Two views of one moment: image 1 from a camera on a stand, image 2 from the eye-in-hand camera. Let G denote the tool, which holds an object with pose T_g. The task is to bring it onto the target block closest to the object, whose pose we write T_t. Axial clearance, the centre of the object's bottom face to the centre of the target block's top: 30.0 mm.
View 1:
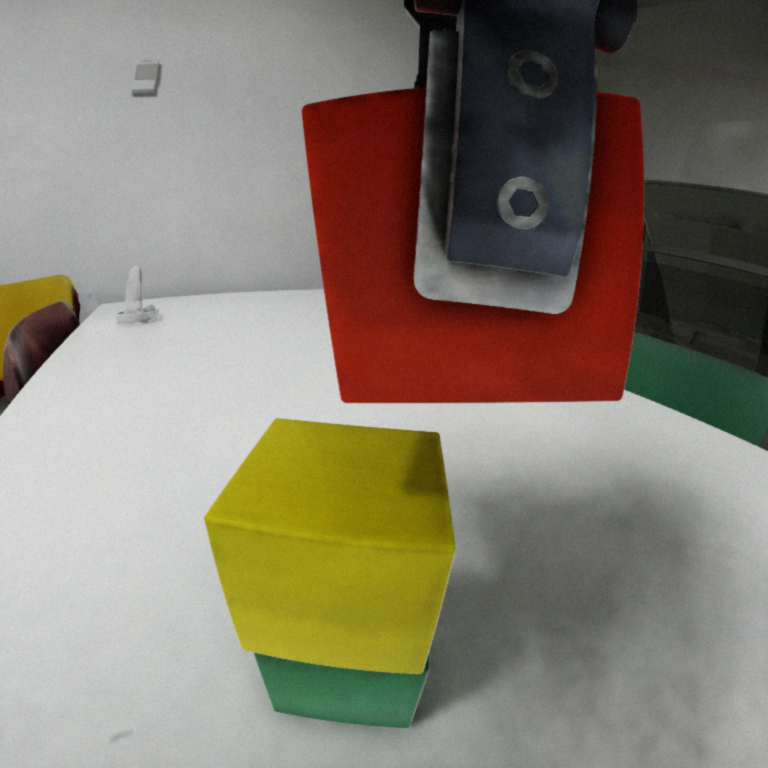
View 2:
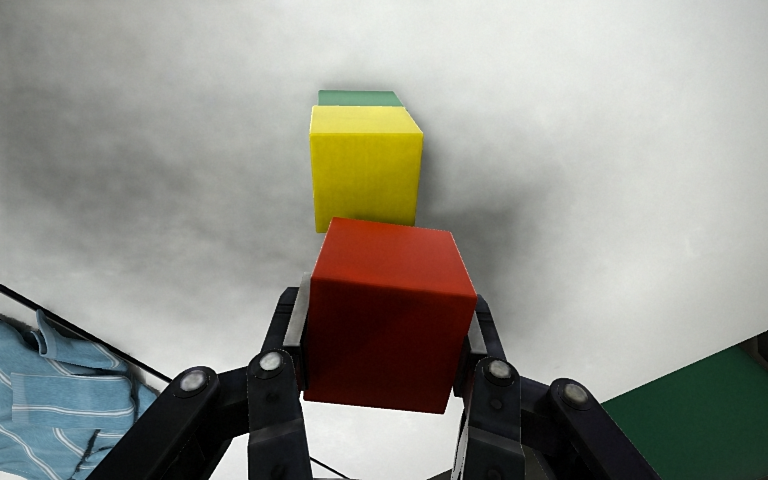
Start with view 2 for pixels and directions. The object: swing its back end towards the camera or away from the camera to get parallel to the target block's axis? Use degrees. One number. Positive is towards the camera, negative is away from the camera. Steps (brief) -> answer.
If it were straight, the object would be seen about 40° from end-on
It's seen about 30° from end-on
Its back end leans 40 - 30 = 10° towards the camera, so its leading end points away from the camera
Answer: -10

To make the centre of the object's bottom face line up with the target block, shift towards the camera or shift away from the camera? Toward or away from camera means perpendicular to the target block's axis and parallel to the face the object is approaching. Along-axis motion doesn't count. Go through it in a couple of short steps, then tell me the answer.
View 2: leading end at (384, 275), target block at (367, 187)
View 1: leading end at (477, 348), target block at (342, 468)
Let g be the gap along the axis, d the offset away from view 2's camera, and s the offset to the right in view 2
s ≈ -0.9 mm
In view 2 it looks 38.8 mm out along the axis: 0.43 g + 0.9 d + 0.01 s = 38.8
In view 1 it looks 26.0 mm out along the axis: 0.85 g + 0.04 d + 0.53 s = 26.0
Solving: g = 29.8 mm, d = 28.9 mm
Answer: Towards

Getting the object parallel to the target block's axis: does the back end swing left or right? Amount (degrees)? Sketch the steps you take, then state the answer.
Leading end at (384, 275)
30 mm back along its center line: (384, 316)
If it were straight, that would be at (394, 326)
The difference has a component of 8.6 px left
At about 2.73 px/mm, that's 8.6 / 2.73 = 3.2 mm
Its back end leans asin(3.2 / 30) = 6° that way, so its leading end points right
Answer: Right, 6 deg

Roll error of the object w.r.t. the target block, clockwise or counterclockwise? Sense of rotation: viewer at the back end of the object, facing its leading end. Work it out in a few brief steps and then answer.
Across its leading end, its midline runs from (327, 268) to (439, 281)
Matched to the target block, that would run from (327, 273) to (440, 276)
So it's rolled about 6° clockwise
Answer: Clockwise

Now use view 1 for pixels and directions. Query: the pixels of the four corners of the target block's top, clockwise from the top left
(274, 416), (440, 430), (458, 549), (200, 517)

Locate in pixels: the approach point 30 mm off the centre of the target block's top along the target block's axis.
(346, 343)

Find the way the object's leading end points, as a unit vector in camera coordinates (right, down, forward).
[0.09, 0.89, 0.45]

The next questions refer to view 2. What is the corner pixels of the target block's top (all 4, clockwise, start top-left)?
(308, 133), (425, 133), (414, 231), (315, 234)

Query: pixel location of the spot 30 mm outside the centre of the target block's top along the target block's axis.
(374, 219)

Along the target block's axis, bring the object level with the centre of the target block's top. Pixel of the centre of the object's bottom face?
(376, 237)

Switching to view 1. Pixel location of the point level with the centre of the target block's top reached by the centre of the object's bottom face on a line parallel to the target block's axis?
(459, 466)

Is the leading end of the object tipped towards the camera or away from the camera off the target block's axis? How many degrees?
Away, 8 deg

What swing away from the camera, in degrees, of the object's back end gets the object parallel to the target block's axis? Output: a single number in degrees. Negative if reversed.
+8

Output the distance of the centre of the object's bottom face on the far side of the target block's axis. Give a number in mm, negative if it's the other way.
+6.1

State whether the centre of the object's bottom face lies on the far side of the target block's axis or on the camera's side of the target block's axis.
Far side
